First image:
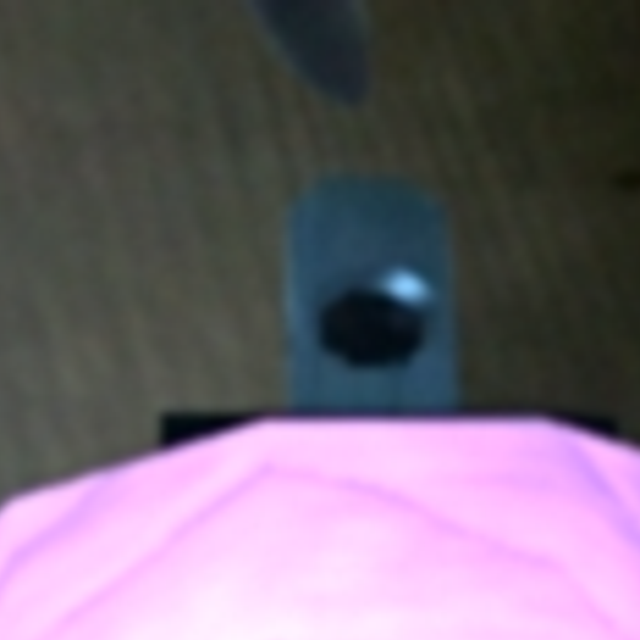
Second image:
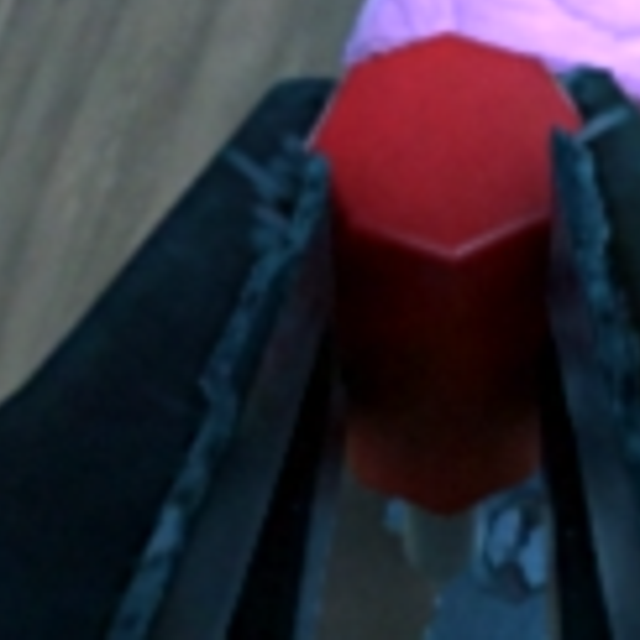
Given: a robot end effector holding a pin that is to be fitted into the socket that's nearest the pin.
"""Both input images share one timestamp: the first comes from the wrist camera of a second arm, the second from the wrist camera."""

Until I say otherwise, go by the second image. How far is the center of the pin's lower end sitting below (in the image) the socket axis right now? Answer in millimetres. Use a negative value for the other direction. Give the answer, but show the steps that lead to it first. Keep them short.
Leading end at (440,573), socket at (515,542)
Gap along the axis ≈ 13.9 mm
Pushed straight in, it lands at (512,598)
Its miss has a component of 53.8 px toward the bottom of the picture
Scale that way ≈ 13.13 px/mm
Offset = 53.8 / 13.13 = 4.1 mm
So: 4.1
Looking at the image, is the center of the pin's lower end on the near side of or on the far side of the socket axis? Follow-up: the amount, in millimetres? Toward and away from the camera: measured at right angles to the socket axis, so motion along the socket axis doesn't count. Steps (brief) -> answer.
The second image: leading end at (440,573), socket at (515,542)
The first image: leading end at (354,90), socket at (372,317)
Let g be the gap along the axis, d the offset away from the second image's camera, and s the offset downward in the second image
s ≈ 4.1 mm
In the second image it looks 4.8 mm out along the axis: 0.43 g + 0.9 d - 0.03 s = 4.8
In the first image it looks 12.8 mm out along the axis: 0.73 g + 0.06 d + 0.68 s = 12.8
Solving: g = 13.8 mm, d = -1.1 mm
So: Near side, 1.1 mm
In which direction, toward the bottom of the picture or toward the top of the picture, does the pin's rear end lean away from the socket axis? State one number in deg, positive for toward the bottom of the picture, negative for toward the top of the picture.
-22
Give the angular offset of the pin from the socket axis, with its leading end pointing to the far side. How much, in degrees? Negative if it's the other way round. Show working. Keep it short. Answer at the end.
Leading end at (440,573)
50 mm back along its center line: (448,204)
If it were straight, that would be at (41,432)
The difference has a component of 227.0 px to the near side
At about 14.15 px/mm, that's 227.0 / 14.15 = 16.0 mm
Its rear end leans asin(16.0 / 50) = 19° that way, so its leading end points to the far side
So: 19
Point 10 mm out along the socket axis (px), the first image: (376,191)
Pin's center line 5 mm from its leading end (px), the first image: (330,48)
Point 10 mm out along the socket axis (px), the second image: (466,521)
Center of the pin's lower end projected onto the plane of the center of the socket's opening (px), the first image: (350,272)
